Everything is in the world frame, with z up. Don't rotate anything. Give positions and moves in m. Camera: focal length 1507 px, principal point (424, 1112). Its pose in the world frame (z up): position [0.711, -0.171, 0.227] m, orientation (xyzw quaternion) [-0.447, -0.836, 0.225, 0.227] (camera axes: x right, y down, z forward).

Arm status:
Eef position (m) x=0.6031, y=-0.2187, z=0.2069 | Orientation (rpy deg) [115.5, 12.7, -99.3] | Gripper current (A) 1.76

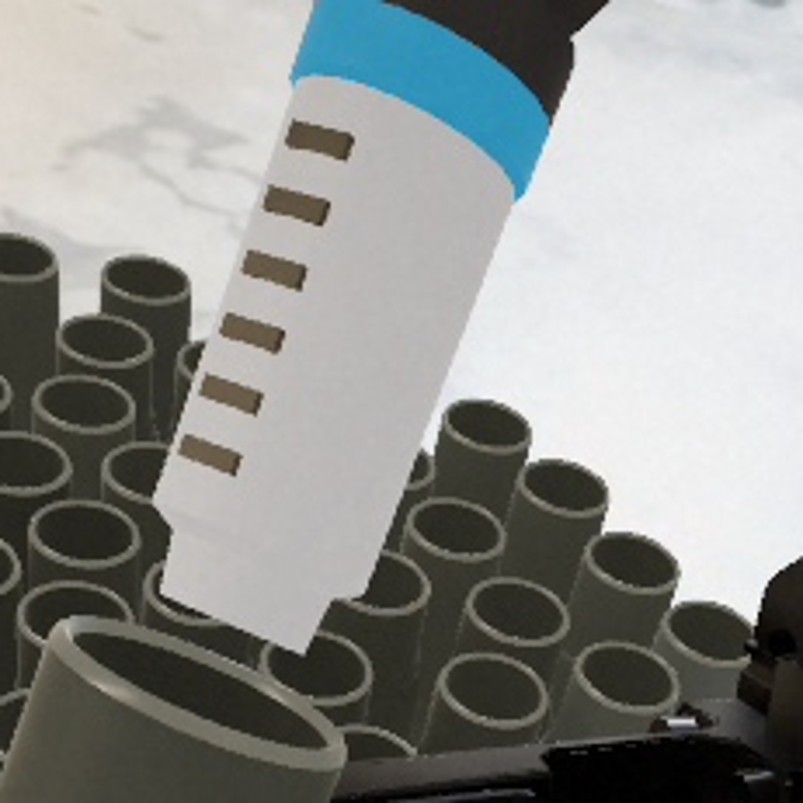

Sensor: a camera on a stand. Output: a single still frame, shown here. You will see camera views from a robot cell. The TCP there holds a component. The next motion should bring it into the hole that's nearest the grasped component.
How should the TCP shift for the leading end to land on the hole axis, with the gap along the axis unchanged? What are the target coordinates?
x=0.6032, y=-0.2189, z=0.2069
